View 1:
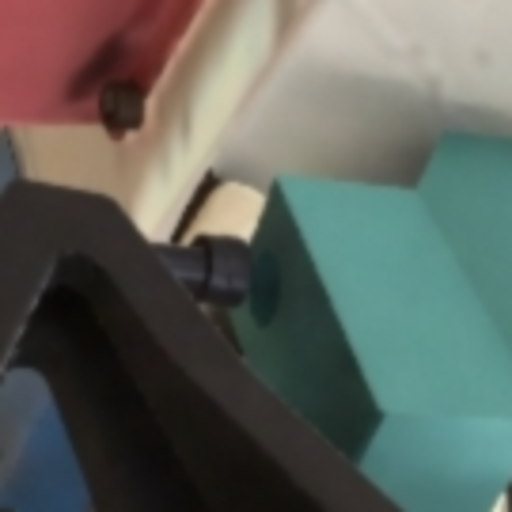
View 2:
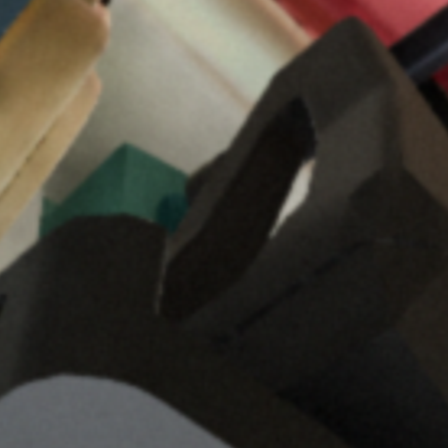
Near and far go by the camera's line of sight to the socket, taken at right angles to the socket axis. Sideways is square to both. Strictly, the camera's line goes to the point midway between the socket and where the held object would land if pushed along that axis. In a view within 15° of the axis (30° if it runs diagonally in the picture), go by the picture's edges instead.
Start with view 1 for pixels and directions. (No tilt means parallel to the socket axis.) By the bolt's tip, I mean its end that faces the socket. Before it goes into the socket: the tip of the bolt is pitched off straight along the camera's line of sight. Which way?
Away from the lens

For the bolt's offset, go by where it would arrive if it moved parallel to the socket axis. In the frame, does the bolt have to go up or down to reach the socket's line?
It has to go down in the frame.

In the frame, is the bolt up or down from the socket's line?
It's up from the line in the frame.

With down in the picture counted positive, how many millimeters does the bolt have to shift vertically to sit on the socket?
2 mm

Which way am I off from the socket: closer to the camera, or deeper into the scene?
Deeper into the scene.
